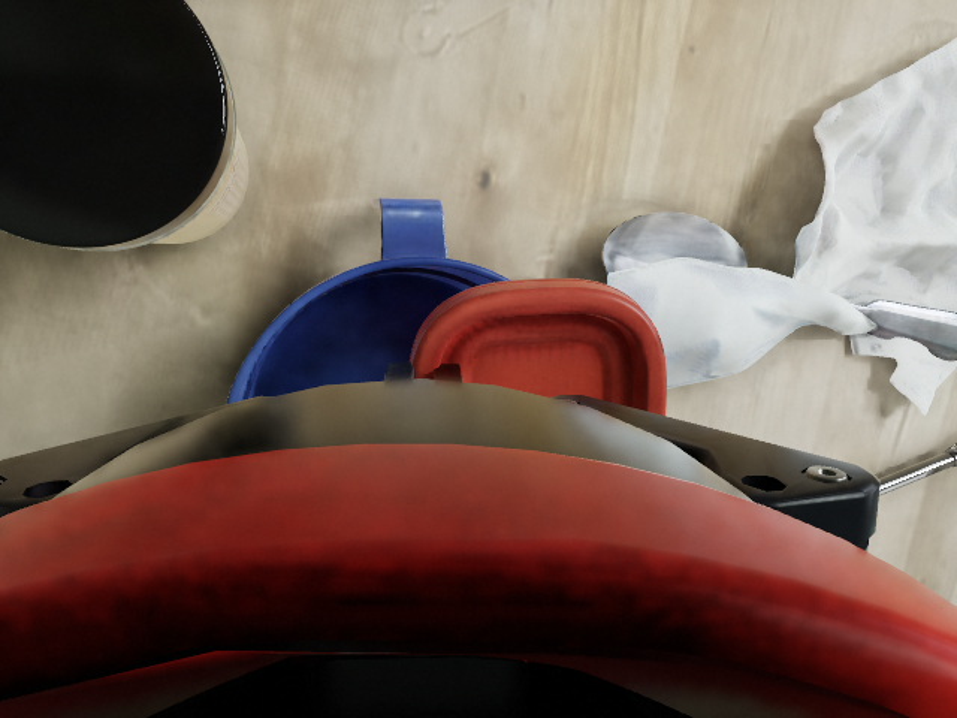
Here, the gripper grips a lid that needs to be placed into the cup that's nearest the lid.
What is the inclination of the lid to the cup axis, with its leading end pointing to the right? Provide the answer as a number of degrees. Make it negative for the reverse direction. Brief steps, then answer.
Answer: Leading end at [529, 408]
10 mm back along its center line: [535, 422]
If it were straight, that would be at [542, 416]
The difference has a component of 7.1 px to the left
At about 3.65 px/mm, that's 7.1 / 3.65 = 1.9 mm
Its rear end leans asin(1.9 / 10) = 11° that way, so its leading end points to the right
Answer: +11
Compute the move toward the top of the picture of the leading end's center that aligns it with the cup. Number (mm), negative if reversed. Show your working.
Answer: Leading end at [529, 408], cup at [422, 450]
Gap along the axis ≈ 11.5 mm
Pushed straight in, it lands at [516, 399]
Its miss has a component of 44.3 px toward the top of the picture
Scale that way ≈ 3.43 px/mm
Offset = 44.3 / 3.43 = 12.9 mm
Answer: -12.9
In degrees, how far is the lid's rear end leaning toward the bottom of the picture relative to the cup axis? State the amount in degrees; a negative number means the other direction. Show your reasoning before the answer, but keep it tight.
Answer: Leading end at [529, 408]
10 mm back along its center line: [535, 422]
If it were straight, that would be at [542, 416]
The difference has a component of 5.4 px toward the bottom of the picture
At about 3.78 px/mm, that's 5.4 / 3.78 = 1.4 mm
Its rear end leans asin(1.4 / 10) = 8° that way, so its leading end points toward the top of the picture
Answer: +8
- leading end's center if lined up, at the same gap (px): [430, 462]
